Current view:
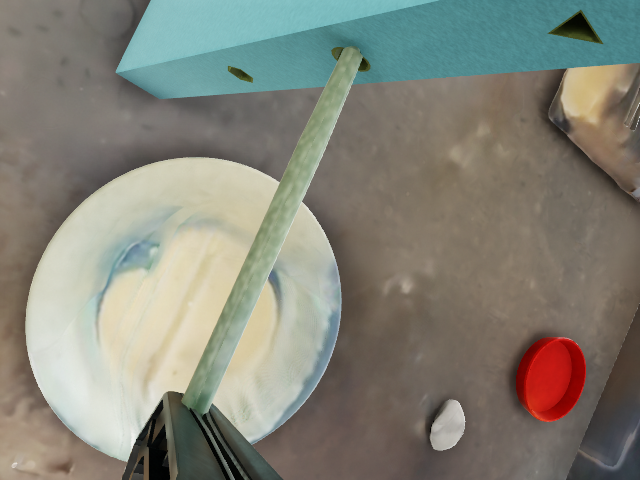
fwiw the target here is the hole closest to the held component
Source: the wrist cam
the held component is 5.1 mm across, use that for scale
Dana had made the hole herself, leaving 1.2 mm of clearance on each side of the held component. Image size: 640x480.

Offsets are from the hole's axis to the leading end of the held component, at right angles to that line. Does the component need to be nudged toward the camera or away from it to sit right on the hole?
Away from it
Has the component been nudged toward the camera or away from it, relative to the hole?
Toward it
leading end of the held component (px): (355, 48)
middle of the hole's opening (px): (350, 59)
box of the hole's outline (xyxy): [333, 48, 367, 70]
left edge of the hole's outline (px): (333, 51)
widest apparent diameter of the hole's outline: 38 px
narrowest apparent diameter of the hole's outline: 16 px
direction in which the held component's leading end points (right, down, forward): [0.40, -0.91, 0.08]
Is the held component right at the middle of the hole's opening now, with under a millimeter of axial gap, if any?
yes
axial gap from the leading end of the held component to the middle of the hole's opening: 0.3 mm
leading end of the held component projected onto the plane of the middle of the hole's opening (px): (355, 47)
